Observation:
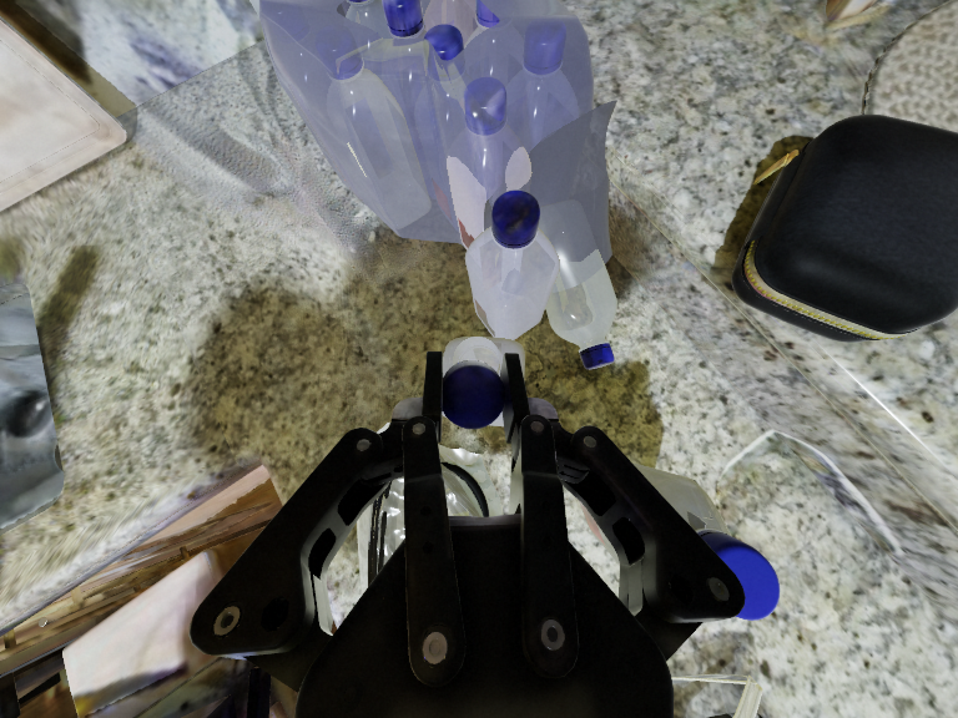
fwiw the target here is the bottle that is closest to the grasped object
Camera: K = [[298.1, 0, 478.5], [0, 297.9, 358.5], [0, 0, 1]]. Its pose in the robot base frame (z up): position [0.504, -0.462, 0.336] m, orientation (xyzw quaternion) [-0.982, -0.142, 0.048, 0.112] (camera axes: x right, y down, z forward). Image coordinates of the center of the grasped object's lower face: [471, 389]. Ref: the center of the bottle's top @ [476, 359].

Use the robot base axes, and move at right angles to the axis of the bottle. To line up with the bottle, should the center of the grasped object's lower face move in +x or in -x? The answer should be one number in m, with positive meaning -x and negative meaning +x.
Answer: 0.0032
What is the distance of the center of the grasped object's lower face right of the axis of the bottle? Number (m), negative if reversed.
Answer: -0.0020
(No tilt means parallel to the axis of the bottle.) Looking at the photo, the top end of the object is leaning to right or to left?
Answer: right
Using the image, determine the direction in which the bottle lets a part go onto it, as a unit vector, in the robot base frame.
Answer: [0.00, 0.00, -1.00]
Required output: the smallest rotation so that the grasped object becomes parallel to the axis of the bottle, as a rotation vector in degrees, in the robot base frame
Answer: [-20, -14, 0]
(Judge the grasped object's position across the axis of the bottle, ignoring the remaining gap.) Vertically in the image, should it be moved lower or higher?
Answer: Higher
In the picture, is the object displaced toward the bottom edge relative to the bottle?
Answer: Yes
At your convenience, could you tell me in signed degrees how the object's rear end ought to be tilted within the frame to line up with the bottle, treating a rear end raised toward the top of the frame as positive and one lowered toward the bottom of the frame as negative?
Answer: +23°
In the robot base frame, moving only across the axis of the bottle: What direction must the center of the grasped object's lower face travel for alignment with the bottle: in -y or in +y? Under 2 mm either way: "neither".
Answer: +y
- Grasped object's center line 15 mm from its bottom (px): [472, 397]
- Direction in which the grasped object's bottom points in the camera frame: [-0.08, -0.17, 0.98]
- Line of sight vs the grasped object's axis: 16 degrees
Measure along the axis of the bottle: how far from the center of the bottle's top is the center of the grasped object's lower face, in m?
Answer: Unclear from nearly end-on: roughly 0.0000 to 0.0120 m. A look from the side would settle it.
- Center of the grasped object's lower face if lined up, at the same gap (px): [475, 355]
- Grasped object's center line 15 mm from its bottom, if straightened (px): [468, 384]
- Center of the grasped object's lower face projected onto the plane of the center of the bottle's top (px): [472, 391]
